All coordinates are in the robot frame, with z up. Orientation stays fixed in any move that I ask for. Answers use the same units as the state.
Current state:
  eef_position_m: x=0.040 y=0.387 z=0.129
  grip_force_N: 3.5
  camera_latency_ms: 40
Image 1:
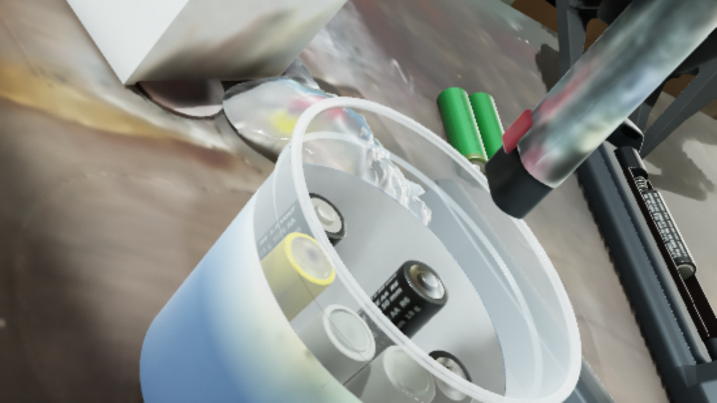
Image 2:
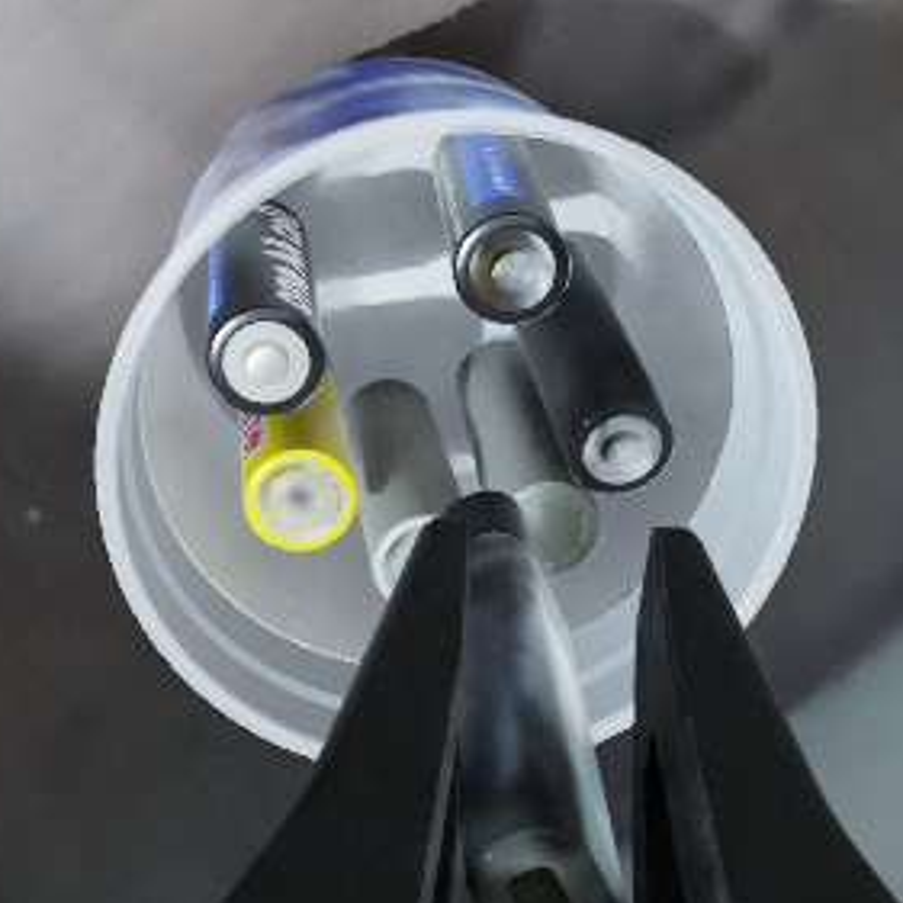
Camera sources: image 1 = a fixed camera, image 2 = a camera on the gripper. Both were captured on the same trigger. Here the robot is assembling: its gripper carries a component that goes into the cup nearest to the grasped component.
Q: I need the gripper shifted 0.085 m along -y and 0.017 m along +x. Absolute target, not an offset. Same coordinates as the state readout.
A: x=0.057 y=0.302 z=0.129
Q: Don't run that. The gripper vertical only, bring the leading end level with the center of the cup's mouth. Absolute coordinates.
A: x=0.040 y=0.387 z=0.111
